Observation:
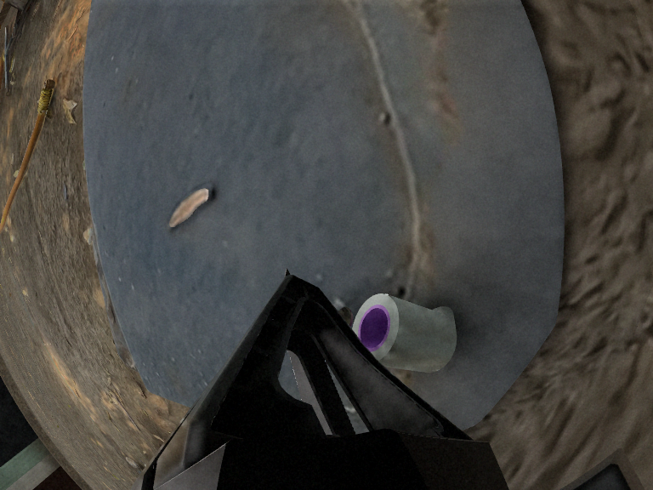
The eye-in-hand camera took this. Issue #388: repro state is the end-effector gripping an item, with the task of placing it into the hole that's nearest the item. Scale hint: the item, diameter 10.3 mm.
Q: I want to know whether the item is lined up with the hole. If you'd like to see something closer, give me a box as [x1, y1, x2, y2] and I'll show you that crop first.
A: [320, 270, 420, 370]
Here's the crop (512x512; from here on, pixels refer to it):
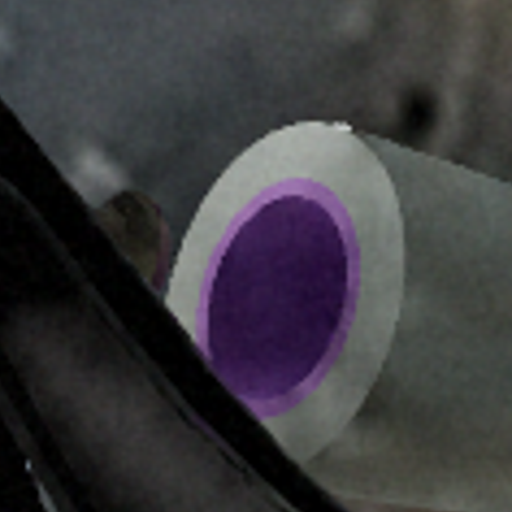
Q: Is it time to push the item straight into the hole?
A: Not yet. Move the item 3.4 mm nearer to the camera. Then guide it straight in.
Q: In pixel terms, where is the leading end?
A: [139, 263]
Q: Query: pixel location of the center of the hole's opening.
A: [273, 297]
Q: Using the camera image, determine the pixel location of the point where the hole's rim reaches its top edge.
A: [301, 195]
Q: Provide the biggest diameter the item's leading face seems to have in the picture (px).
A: 138 px
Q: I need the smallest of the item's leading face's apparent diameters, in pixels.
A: 78 px
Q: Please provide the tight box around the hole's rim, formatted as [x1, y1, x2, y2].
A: [207, 195, 346, 400]
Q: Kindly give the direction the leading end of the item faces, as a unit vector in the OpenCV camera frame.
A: [0.84, 0.34, 0.43]
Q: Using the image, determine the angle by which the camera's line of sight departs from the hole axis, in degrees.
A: 51°
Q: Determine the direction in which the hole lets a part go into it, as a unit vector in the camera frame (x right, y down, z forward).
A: [0.84, 0.35, 0.42]
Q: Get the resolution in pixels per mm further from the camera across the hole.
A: 8.3
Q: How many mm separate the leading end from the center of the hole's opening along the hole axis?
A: 10.2 mm
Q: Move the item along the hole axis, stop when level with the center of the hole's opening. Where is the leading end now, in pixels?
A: [246, 292]
